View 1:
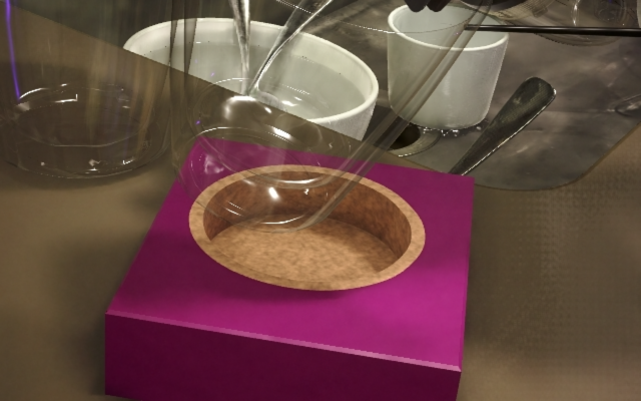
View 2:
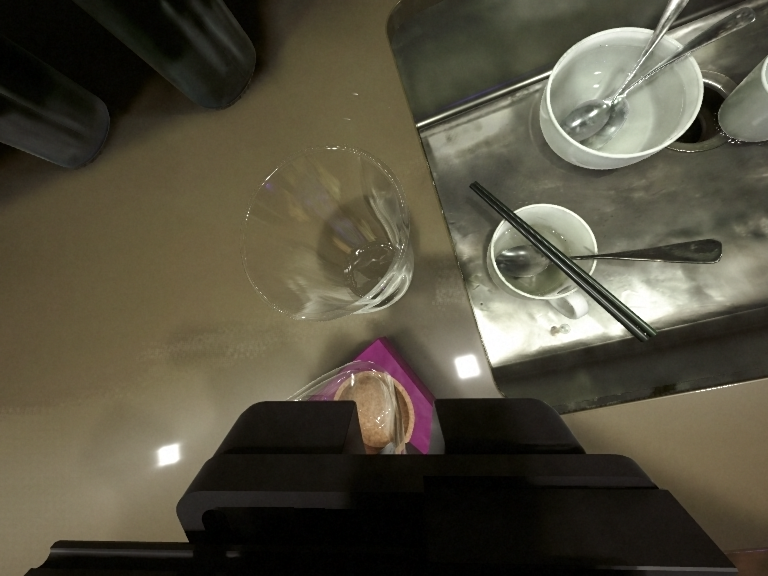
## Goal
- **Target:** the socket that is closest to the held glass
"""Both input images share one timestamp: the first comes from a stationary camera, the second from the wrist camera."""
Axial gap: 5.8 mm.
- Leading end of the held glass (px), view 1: (252, 176)
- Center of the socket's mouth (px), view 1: (307, 222)
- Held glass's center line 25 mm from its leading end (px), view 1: (279, 106)
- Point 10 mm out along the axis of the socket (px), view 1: (310, 190)
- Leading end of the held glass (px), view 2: (364, 388)
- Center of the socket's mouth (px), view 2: (371, 415)
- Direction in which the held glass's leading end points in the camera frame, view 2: [0.17, -0.17, 0.97]
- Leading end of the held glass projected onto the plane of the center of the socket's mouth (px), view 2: (366, 387)
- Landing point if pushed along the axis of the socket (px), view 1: (251, 195)
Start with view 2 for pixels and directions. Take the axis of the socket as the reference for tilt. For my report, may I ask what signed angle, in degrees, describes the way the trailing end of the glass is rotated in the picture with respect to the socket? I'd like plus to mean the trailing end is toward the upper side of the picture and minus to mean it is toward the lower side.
-16.9°
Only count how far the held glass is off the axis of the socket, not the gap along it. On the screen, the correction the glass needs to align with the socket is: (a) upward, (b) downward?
(b) downward
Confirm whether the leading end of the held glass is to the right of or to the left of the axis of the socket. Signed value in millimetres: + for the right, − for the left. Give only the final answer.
-3.8
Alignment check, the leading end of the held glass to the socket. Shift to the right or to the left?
Right
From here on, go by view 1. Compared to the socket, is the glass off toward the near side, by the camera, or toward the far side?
Toward the far side, 11.9 mm.
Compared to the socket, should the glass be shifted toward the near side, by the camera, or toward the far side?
Toward the near side, 11.9 mm.
